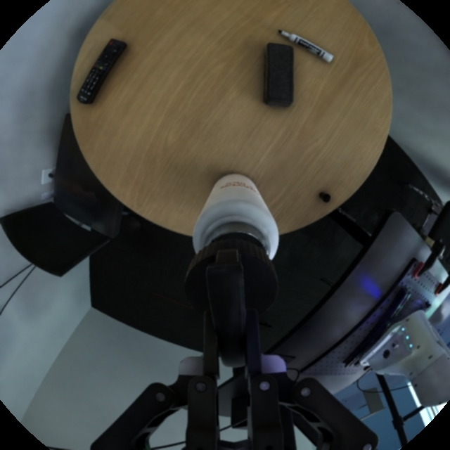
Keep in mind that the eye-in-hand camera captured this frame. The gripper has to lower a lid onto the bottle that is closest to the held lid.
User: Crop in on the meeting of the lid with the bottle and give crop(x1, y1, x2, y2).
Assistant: crop(150, 190, 370, 410)
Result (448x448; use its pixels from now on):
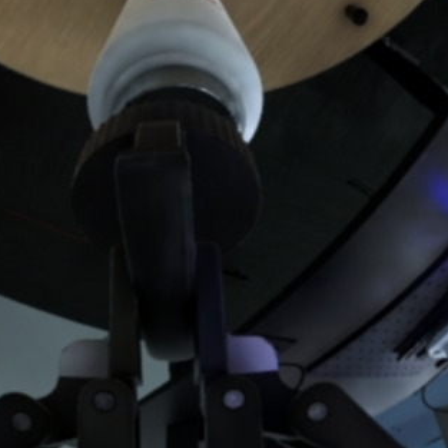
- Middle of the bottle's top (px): (176, 143)
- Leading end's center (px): (166, 177)
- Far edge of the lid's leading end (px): (166, 238)
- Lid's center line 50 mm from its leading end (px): (166, 275)
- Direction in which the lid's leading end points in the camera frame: [0.03, -0.36, 0.93]
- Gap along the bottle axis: 19.6 mm
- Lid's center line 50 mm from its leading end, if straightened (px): (164, 276)
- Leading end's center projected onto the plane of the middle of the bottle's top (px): (167, 150)

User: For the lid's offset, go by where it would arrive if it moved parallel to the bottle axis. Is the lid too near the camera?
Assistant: No

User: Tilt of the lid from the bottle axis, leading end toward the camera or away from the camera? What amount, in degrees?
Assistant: Away, 1°

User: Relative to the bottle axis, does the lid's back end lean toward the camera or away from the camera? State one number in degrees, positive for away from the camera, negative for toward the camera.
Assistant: -1
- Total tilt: 1°
